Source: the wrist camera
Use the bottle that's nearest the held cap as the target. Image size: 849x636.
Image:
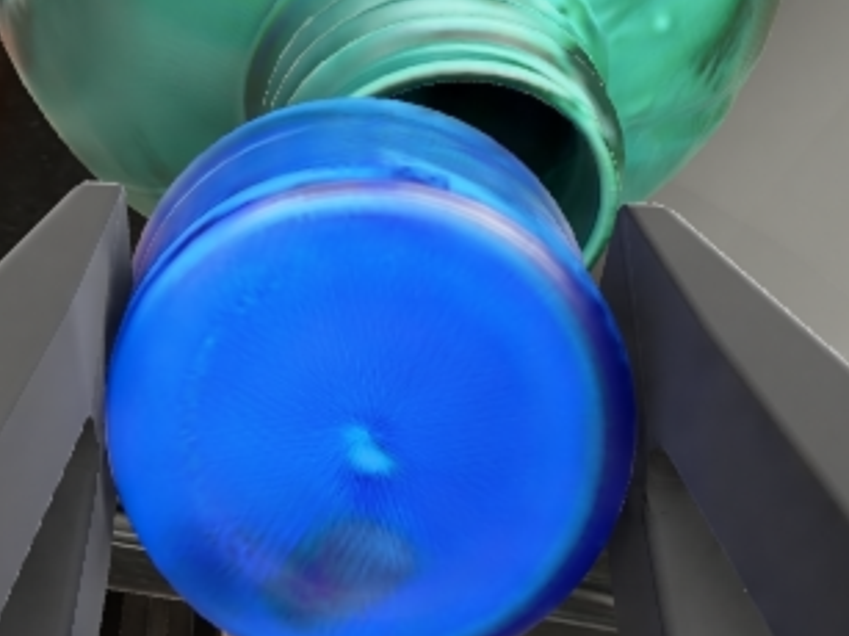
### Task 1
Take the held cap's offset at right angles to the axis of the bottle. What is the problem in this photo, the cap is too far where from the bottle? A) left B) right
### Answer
A

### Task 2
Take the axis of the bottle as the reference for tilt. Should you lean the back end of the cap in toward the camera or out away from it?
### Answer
away

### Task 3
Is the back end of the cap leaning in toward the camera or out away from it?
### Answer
toward

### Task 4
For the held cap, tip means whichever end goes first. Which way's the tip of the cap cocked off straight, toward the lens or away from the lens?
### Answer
Away

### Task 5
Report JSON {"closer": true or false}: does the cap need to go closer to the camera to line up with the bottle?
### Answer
{"closer": true}

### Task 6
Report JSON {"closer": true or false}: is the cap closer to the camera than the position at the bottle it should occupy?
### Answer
{"closer": false}

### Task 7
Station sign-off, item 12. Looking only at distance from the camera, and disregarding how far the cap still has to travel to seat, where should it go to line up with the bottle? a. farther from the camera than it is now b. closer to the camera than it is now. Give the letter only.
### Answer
b
